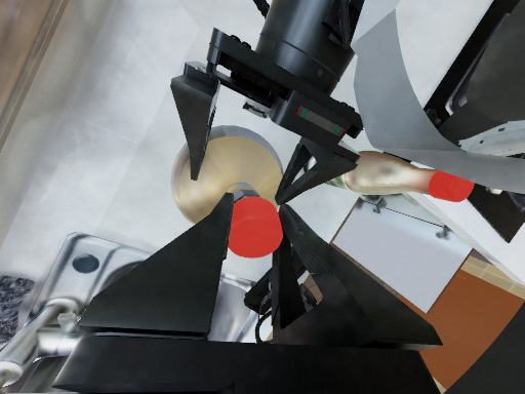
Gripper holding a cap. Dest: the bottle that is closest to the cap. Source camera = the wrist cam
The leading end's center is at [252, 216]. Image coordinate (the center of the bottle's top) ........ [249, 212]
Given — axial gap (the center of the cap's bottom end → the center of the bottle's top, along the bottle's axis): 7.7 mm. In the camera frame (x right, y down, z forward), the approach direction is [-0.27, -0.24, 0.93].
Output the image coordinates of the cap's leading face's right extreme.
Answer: [277, 217]
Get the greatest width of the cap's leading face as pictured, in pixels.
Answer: 50 px
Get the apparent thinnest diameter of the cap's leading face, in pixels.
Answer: 40 px
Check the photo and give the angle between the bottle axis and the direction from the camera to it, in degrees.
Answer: 22°
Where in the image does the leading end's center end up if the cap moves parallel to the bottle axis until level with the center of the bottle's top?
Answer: [250, 212]
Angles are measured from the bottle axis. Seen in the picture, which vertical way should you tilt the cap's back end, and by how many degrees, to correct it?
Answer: Up, 17°
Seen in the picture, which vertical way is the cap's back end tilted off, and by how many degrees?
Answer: Down, 17°
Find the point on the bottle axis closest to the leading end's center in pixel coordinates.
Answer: [251, 216]
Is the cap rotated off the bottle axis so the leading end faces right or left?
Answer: Right
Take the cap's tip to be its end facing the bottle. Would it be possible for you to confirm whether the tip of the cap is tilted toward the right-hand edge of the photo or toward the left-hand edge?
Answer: It is tilted toward the right-hand edge.
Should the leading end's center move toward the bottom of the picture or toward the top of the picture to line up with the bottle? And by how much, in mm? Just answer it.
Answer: Up, 0.2 mm
